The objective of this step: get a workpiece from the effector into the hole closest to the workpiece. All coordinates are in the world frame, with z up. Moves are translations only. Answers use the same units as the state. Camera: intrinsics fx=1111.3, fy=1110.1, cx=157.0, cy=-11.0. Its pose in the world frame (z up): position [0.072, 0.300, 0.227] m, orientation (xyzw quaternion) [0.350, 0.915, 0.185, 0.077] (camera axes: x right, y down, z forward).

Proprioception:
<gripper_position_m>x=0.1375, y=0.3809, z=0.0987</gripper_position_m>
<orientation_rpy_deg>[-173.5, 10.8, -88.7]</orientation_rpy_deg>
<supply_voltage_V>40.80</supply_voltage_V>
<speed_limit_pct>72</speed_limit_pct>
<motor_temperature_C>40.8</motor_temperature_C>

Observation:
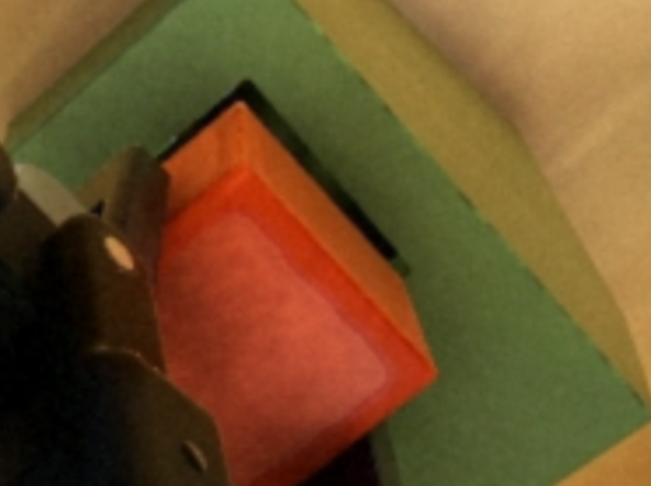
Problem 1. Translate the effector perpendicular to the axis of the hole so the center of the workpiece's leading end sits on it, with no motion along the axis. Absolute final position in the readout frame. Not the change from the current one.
x=0.1380, y=0.3807, z=0.0986
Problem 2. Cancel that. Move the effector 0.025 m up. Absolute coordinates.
x=0.1375, y=0.3809, z=0.1237
